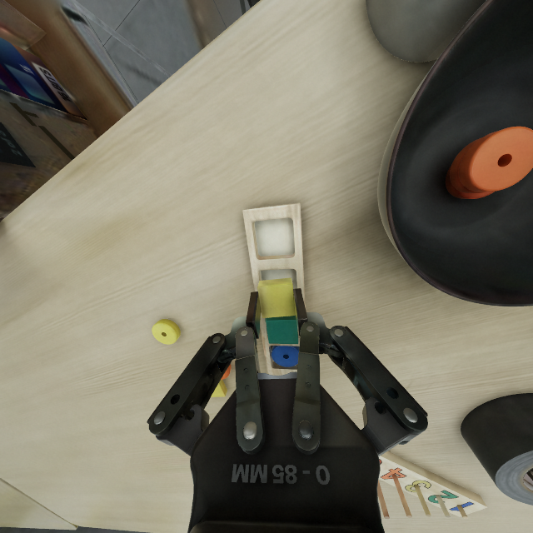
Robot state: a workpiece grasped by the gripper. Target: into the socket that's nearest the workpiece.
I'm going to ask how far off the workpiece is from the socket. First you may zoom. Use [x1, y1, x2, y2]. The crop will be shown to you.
[230, 250, 330, 350]
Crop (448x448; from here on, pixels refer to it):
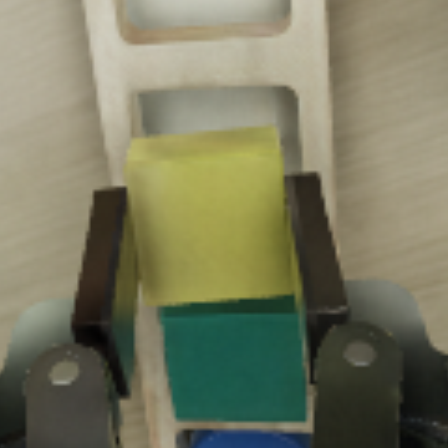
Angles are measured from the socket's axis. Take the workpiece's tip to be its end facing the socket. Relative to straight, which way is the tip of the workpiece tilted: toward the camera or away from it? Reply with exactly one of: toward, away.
away
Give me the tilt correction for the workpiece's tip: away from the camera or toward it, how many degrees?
Toward the camera, 5.9°
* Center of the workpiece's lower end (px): (211, 197)
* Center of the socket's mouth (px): (218, 164)
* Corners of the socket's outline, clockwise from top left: (126, 92), (298, 83), (307, 232), (146, 236)
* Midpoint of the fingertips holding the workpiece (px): (209, 204)
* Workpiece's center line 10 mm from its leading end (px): (210, 217)
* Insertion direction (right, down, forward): [0.14, -0.36, 0.92]
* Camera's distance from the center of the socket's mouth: 19.9 cm
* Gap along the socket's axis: 15 mm
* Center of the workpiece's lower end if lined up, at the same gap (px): (212, 196)
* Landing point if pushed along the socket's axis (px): (216, 165)
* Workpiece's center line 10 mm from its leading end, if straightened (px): (206, 221)
